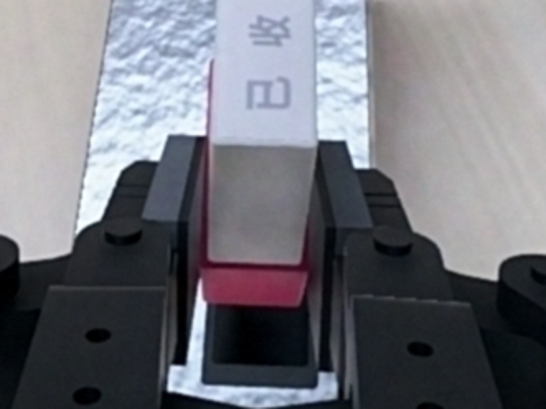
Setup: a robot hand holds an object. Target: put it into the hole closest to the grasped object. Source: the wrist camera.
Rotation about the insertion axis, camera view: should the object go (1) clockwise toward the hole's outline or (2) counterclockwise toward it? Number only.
1
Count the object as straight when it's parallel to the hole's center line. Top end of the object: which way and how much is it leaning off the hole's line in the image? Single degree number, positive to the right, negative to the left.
8°
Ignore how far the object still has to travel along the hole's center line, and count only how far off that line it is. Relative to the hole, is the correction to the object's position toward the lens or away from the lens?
Toward the lens
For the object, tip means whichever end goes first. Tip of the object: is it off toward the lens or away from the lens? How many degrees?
Away from the lens, 5°
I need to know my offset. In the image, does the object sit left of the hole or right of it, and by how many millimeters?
Right of it, 2.6 mm
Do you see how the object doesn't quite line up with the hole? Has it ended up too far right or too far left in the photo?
It's ended up too far right.
